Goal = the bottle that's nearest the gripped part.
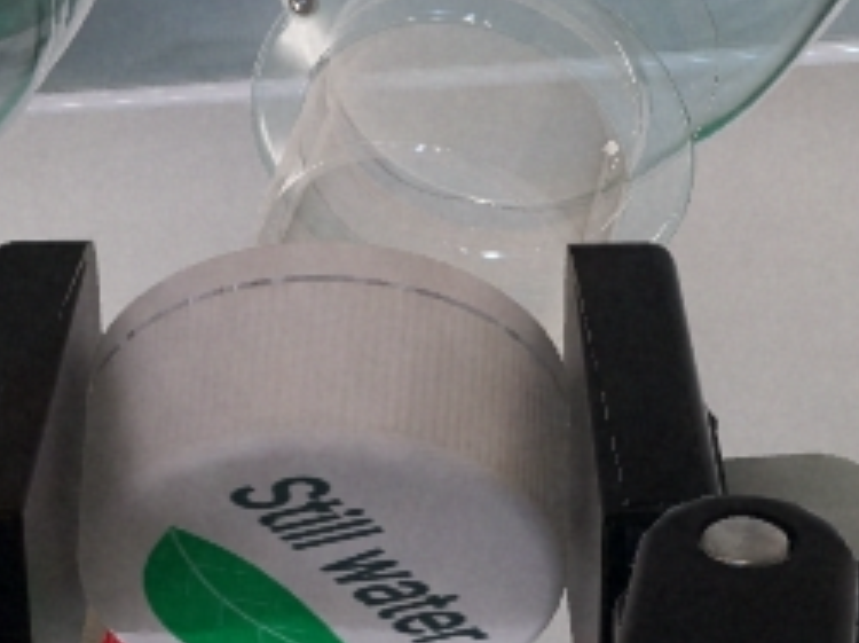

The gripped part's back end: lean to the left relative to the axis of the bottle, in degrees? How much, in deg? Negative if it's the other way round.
-14

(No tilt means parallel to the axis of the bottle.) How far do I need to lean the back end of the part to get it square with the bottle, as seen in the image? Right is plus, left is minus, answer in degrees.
-14°

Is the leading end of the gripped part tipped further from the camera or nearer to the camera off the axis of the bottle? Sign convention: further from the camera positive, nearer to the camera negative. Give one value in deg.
-5

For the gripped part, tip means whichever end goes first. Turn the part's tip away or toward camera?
away

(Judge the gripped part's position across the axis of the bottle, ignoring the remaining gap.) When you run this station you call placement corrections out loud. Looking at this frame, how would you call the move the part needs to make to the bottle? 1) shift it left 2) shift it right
2

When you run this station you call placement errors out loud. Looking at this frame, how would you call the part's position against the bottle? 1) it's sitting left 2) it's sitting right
1
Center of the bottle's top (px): (421, 279)
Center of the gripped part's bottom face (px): (329, 393)
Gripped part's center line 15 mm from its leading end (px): (322, 582)
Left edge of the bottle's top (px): (254, 219)
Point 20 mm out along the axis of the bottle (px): (352, 481)
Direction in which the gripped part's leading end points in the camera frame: [0.02, -0.69, 0.72]
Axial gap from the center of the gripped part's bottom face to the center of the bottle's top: 0.0130 m
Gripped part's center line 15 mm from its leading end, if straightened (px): (269, 557)
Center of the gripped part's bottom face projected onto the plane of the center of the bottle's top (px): (375, 266)
